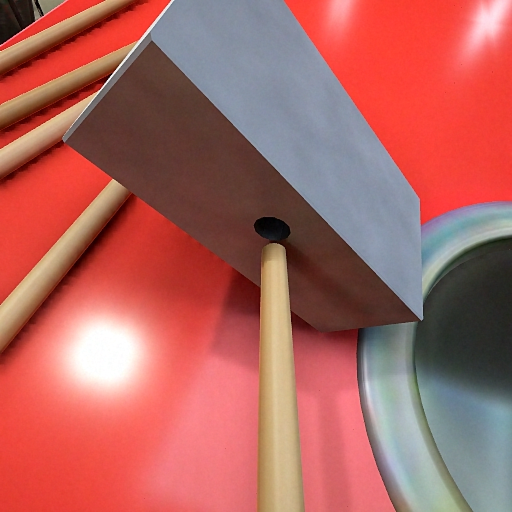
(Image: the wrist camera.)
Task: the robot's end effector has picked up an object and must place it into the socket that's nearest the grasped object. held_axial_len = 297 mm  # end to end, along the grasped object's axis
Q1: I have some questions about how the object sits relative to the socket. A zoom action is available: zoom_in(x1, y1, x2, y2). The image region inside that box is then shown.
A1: zoom_in(170, 190, 430, 450)
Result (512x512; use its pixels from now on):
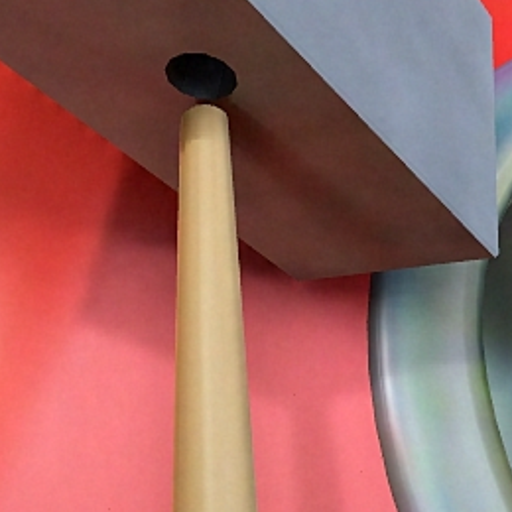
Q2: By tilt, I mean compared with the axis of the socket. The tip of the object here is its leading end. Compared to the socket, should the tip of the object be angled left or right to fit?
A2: Right.
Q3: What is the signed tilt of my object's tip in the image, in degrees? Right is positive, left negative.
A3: -12°
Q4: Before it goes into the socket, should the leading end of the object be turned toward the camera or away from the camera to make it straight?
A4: toward
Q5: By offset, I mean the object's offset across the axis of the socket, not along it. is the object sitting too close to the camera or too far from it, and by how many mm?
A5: too far from the camera, 3 mm
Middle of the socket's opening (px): (200, 77)
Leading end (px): (204, 115)
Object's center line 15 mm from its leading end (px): (208, 271)
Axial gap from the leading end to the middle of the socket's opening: 0.2 cm
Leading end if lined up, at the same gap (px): (196, 94)
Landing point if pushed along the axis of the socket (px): (208, 97)
